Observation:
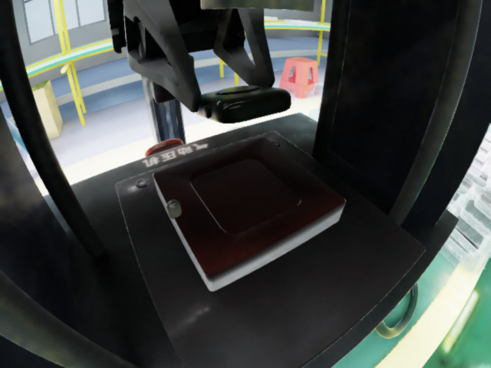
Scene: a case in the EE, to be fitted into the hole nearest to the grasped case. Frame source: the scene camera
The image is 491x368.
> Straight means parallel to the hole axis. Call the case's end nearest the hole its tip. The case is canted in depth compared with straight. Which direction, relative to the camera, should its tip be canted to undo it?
Away from the camera

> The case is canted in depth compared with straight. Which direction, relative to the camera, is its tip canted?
Toward the camera

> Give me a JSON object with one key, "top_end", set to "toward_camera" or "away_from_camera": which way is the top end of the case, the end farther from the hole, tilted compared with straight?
{"top_end": "away_from_camera"}

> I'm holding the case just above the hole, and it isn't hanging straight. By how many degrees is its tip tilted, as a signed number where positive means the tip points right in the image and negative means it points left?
7°

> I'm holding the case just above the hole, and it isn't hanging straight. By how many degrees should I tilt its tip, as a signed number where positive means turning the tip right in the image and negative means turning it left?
-7°

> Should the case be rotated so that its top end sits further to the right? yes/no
yes

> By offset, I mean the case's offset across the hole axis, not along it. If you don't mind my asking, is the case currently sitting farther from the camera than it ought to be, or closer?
farther

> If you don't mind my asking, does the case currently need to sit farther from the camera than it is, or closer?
closer

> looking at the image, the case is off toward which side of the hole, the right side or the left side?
the left side

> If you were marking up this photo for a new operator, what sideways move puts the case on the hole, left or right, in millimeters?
Right, 1 mm

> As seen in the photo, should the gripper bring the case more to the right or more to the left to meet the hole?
It should bring it more to the right.
